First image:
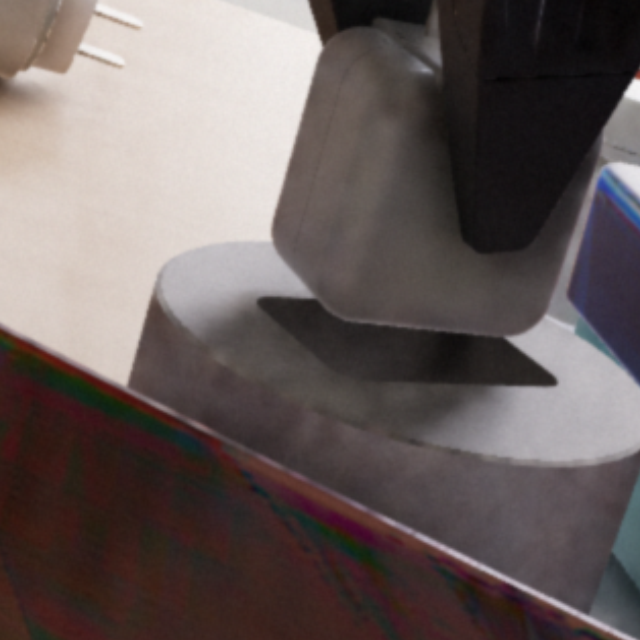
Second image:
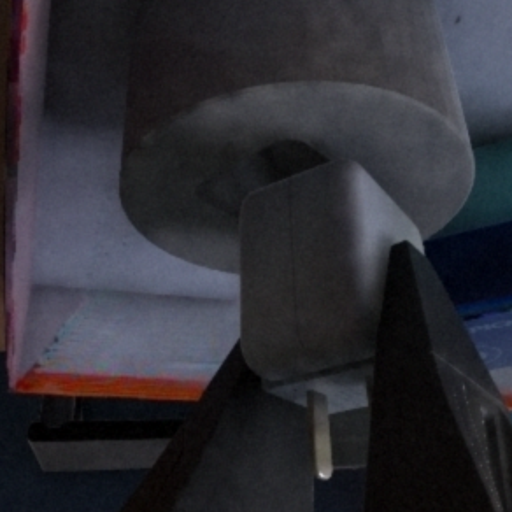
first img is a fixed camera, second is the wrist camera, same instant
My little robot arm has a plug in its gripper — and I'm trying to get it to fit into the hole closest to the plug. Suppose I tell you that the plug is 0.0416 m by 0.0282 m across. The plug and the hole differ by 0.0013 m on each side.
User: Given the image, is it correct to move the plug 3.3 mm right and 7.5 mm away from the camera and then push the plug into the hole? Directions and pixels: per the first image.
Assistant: No. That move goes the wrong way. Turn the plug 8° counterclockwise, as seen from its tail end. Move the plug 3.3 mm right and 7.5 mm toward the camera. Then slide it straight in.
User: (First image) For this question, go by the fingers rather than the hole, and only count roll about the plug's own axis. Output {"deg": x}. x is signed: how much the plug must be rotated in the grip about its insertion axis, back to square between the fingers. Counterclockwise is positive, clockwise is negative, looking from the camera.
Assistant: {"deg": 8}
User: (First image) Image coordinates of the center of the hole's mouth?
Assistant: [408, 341]
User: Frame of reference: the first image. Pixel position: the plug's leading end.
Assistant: [399, 302]
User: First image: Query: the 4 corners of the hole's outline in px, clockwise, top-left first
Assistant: [245, 294], [465, 307], [570, 388], [342, 380]
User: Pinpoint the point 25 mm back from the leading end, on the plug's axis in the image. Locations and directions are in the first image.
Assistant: [442, 159]
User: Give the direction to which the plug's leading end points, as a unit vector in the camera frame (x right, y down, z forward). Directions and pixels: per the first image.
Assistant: [-0.27, 0.91, 0.32]
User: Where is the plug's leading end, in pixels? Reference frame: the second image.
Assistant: [334, 206]
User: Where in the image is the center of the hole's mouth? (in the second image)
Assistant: [300, 203]
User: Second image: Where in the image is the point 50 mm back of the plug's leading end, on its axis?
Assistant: [355, 427]
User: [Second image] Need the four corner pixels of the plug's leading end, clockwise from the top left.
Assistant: [243, 188], [348, 148], [414, 221], [323, 251]
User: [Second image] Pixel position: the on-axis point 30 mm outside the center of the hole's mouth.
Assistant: [310, 322]
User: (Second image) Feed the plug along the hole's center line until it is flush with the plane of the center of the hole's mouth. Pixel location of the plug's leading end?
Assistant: [332, 193]
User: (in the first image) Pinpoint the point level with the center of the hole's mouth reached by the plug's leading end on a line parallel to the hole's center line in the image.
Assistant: [393, 321]
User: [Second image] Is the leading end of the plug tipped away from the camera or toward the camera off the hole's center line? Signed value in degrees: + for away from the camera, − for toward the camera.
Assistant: 0
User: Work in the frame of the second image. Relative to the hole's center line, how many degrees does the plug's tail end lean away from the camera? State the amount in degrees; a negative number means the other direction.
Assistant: 0
